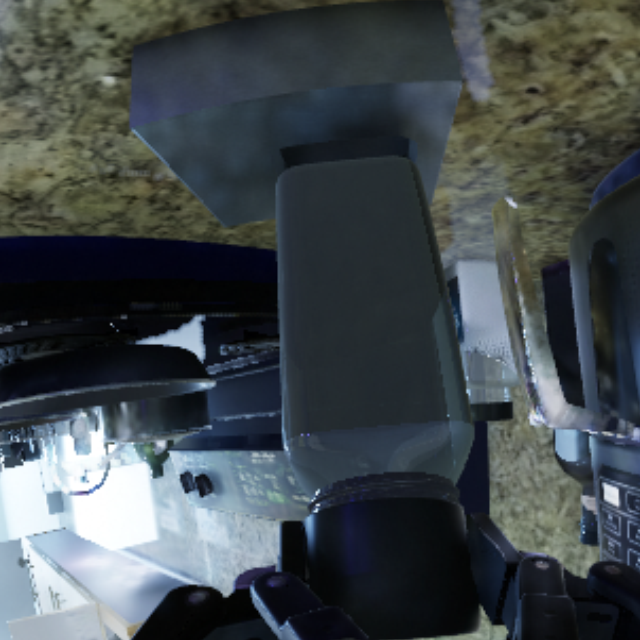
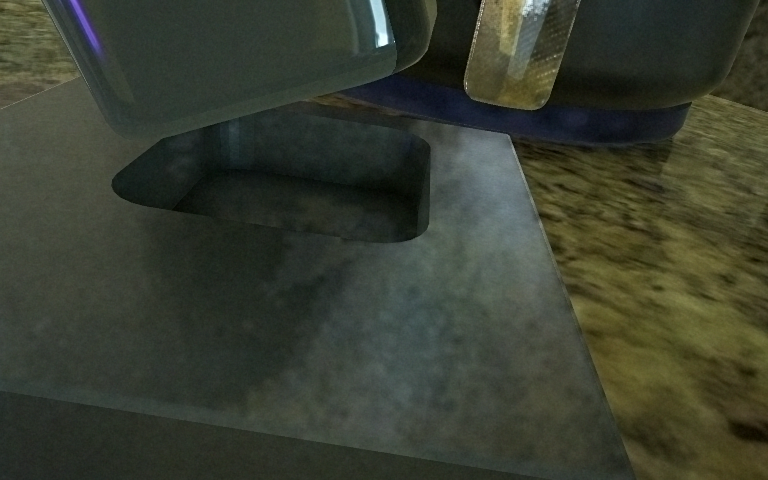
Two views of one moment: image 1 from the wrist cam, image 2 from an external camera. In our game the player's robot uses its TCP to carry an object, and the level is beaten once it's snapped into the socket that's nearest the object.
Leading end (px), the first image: [351, 204]
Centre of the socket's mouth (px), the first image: [347, 170]
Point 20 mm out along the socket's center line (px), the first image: [351, 210]
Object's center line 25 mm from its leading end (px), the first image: [356, 245]
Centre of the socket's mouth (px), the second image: [297, 158]
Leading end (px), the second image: [302, 80]
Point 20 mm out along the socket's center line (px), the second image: [302, 64]
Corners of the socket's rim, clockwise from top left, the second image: [86, 196], [213, 99], [430, 134], [429, 252]
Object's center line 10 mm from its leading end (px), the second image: [284, 28]
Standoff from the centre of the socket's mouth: 16.9 mm
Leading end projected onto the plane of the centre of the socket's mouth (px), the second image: [297, 158]
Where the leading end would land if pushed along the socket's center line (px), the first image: [347, 170]

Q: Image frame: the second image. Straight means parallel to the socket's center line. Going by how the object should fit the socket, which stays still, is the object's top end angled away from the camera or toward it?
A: The top end is angled 7 degrees away from the camera.

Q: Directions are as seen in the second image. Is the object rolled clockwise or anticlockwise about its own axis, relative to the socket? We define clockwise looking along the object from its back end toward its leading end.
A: Clockwise

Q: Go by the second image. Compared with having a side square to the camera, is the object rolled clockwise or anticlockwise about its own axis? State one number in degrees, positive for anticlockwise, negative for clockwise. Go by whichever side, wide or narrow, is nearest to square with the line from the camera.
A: -18
